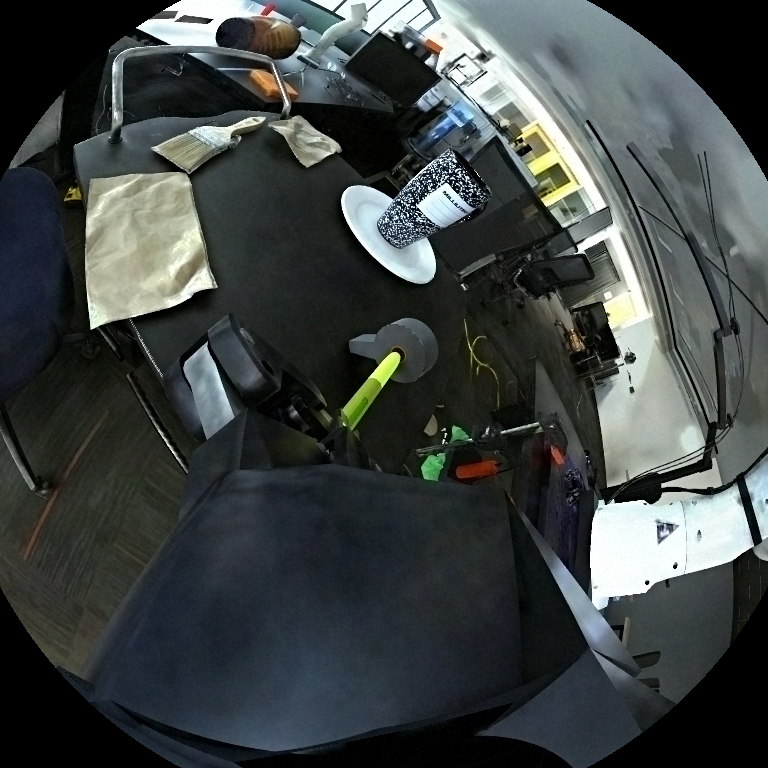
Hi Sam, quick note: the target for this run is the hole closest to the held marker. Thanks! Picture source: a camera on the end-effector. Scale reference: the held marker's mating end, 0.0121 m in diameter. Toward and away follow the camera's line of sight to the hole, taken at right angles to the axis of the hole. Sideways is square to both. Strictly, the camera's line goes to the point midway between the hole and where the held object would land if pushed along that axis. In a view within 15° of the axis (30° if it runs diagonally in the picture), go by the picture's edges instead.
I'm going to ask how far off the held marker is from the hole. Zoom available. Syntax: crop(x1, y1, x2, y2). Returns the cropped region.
crop(340, 320, 440, 420)
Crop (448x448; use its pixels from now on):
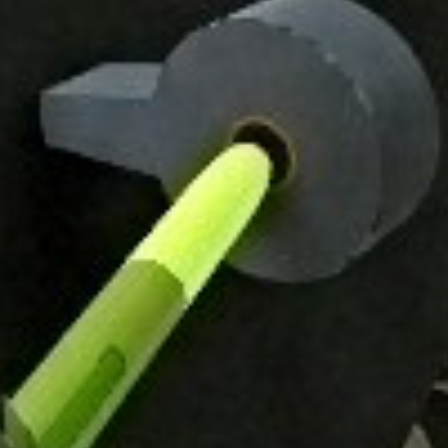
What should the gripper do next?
Tilt the held marker's rear end 10 degrees up in the image and 10 degrees away from the camera, pivoting on its leading end. Shift the held marker 0.6 mm toward the camera. Then guide it straight in.
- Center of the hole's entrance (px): [260, 155]
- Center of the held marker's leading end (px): [249, 163]
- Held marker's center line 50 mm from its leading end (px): [152, 289]
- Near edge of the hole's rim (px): [283, 141]
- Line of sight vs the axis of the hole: 38 degrees
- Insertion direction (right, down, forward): [0.56, -0.39, 0.73]
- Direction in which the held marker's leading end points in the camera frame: [0.35, -0.48, 0.81]
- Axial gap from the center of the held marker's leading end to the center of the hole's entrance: 3.4 mm
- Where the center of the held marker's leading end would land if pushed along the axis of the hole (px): [259, 157]
